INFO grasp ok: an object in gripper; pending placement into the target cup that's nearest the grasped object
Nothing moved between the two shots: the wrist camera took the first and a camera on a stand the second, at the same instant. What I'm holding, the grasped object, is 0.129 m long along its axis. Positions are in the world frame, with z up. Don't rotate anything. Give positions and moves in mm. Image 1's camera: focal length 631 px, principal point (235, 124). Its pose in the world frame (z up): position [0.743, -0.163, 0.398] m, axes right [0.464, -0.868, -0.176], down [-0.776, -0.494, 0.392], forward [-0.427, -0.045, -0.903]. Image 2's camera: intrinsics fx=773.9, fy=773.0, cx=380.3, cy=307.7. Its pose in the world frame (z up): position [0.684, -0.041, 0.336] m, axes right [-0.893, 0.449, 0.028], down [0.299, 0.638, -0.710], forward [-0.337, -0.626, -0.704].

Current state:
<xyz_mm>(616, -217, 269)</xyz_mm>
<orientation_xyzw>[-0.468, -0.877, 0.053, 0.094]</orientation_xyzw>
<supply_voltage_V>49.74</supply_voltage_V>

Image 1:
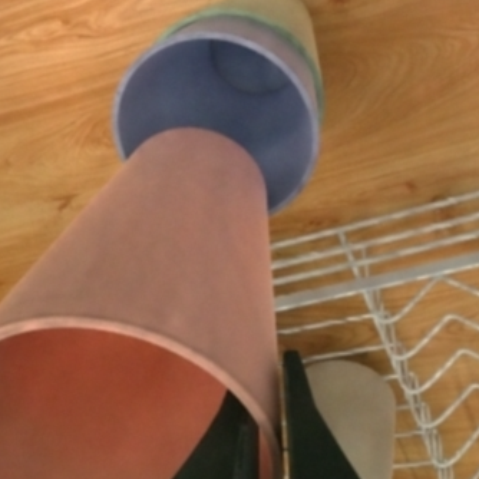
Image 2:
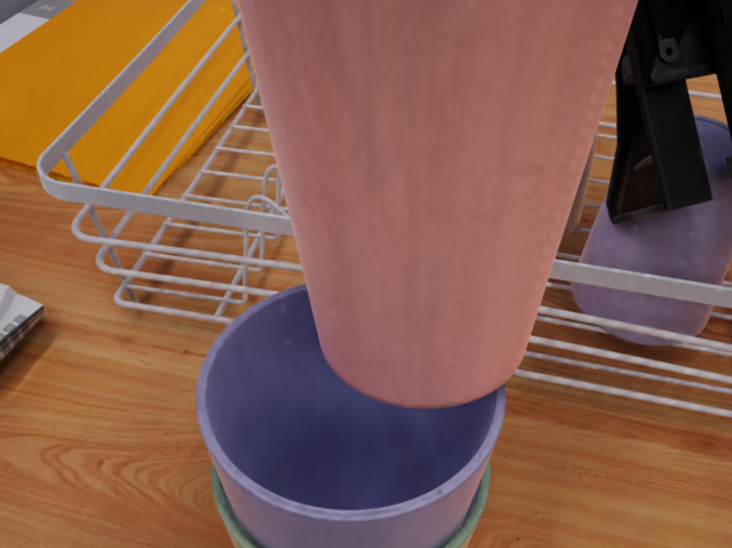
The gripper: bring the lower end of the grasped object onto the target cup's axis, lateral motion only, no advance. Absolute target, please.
(642, -212, 269)

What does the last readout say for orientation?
[-0.468, -0.877, 0.053, 0.094]
